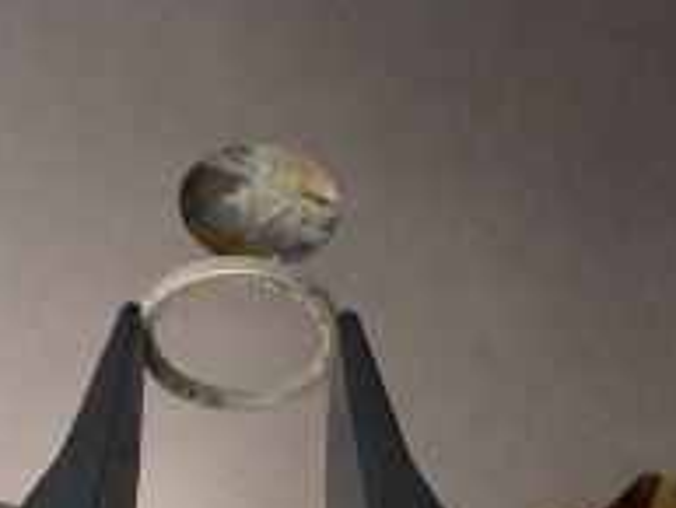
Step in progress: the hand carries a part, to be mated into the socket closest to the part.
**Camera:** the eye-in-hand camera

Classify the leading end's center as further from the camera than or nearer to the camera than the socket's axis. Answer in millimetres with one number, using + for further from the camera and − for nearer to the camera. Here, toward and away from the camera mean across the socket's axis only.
-6
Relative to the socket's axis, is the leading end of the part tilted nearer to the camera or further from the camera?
Further
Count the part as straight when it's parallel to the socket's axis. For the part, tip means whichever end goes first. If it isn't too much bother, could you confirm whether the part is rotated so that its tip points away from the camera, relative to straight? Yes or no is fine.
Yes
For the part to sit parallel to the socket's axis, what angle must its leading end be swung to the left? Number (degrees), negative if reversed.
-5
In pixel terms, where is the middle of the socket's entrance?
(259, 208)
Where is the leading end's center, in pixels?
(239, 332)
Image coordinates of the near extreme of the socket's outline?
(268, 143)
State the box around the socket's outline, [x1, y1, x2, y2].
[178, 143, 341, 267]
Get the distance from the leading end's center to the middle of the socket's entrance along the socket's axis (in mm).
37 mm
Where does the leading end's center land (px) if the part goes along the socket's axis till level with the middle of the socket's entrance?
(260, 183)
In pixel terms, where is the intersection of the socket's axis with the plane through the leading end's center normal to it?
(237, 358)
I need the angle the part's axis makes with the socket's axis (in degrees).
7 degrees
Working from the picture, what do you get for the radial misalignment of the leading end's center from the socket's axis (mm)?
6 mm
